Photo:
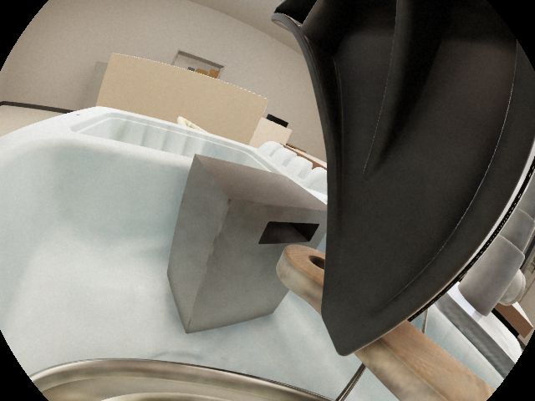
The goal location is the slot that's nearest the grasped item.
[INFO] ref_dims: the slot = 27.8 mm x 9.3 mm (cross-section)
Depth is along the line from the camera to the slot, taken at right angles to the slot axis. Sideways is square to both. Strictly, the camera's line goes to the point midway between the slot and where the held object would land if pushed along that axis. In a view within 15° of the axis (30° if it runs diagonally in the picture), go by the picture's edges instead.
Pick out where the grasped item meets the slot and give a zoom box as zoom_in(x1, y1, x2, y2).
zoom_in(210, 130, 470, 390)
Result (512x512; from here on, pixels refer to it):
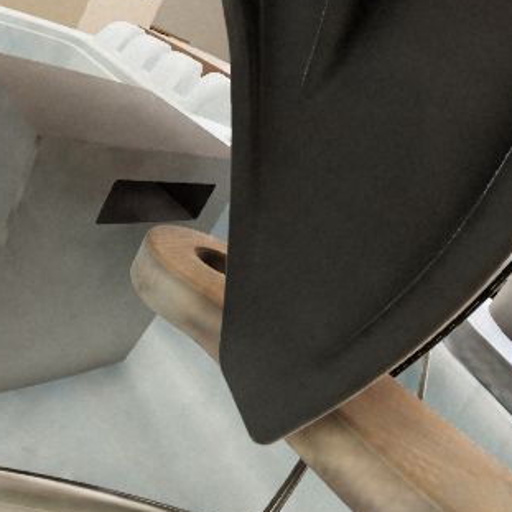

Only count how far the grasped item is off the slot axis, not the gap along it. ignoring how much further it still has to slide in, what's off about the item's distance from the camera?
it's too far

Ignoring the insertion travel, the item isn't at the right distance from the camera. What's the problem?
It's too far from the camera.

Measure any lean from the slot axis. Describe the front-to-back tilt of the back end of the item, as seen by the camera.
Leaning toward the camera

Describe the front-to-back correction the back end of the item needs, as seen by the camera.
Leaning away from the camera

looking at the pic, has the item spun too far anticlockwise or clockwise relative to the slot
clockwise

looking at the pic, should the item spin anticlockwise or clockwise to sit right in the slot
anticlockwise

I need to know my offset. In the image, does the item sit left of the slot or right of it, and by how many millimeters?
Left of it, 3.9 mm

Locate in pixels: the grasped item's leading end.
(171, 242)

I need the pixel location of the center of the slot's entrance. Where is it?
(162, 202)

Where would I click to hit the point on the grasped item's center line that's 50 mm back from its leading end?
(383, 443)

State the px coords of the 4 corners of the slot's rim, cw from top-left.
(115, 179), (216, 184), (196, 219), (94, 224)

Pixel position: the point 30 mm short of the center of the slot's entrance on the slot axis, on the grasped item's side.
(277, 315)

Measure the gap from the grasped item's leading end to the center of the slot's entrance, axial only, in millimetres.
5.8 mm

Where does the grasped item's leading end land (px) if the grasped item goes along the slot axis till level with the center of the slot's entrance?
(153, 223)

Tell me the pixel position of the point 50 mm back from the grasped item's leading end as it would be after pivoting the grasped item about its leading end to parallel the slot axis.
(372, 445)
